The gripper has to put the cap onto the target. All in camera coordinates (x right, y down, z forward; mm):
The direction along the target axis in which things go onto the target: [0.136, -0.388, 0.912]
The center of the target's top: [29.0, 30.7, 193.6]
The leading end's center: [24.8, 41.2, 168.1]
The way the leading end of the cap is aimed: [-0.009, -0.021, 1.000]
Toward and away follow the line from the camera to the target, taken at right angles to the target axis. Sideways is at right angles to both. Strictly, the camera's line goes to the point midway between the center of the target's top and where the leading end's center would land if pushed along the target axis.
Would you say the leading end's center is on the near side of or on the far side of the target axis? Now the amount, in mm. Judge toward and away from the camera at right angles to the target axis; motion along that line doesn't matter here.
near side, 0.3 mm
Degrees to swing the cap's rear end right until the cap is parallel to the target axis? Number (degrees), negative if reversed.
-9
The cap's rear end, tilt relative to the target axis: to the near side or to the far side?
near side
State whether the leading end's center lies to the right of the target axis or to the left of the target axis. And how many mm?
left, 0.4 mm
